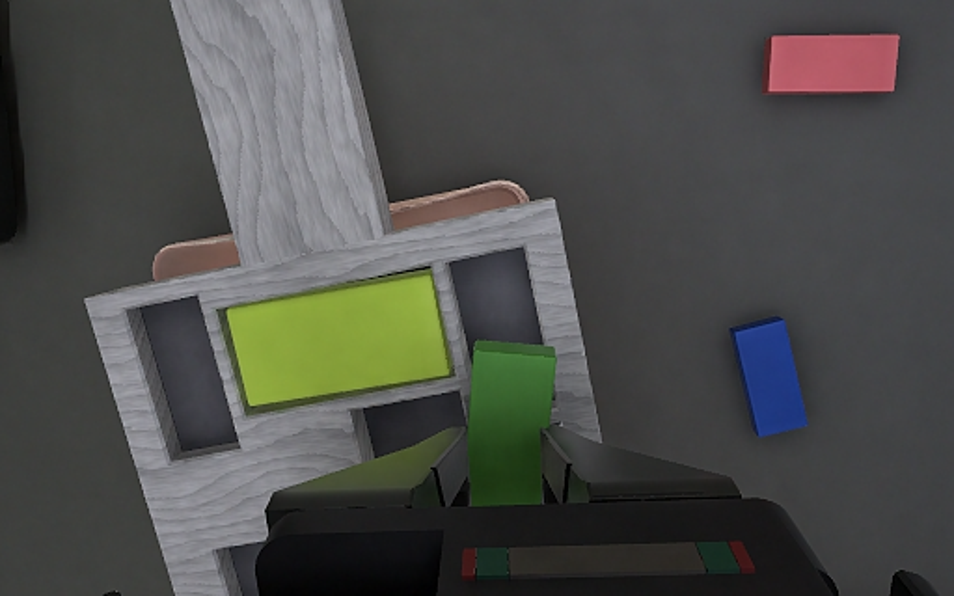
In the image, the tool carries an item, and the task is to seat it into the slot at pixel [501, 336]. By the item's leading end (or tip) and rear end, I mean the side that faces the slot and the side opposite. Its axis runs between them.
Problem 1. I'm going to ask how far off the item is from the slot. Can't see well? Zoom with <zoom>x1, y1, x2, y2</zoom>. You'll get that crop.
<zoom>240, 146, 690, 596</zoom>
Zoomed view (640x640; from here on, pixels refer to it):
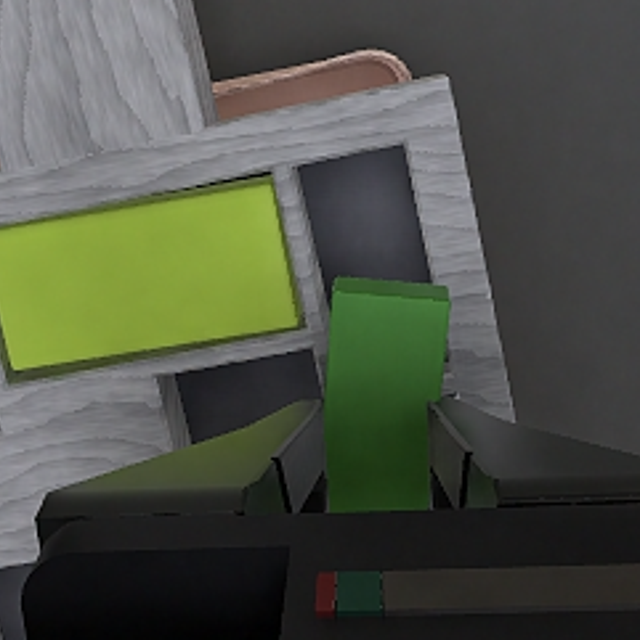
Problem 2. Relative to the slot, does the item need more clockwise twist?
No.
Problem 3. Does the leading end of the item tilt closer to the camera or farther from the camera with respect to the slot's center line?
closer
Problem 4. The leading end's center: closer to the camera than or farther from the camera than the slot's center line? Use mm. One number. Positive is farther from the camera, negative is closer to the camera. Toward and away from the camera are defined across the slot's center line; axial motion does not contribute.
17
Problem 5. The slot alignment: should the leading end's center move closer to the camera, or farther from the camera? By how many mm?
17 mm closer
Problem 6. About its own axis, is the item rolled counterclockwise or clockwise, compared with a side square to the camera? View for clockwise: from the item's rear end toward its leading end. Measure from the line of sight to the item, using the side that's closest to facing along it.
clockwise
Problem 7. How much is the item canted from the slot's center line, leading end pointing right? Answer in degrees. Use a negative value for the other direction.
-1
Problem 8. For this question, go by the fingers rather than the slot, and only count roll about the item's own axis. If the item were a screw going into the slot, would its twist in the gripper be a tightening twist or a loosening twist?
It would be a tightening twist of 7 degrees.
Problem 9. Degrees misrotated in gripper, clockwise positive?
+7°
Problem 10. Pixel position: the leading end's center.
(381, 396)
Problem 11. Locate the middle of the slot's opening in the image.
(372, 271)
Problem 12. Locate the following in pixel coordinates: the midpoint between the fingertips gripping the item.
(376, 434)
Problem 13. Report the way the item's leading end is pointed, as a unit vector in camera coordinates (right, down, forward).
[0.06, -0.29, 0.96]
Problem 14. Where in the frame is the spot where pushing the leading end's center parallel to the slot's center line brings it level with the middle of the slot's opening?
(383, 359)
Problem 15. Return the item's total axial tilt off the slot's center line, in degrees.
6
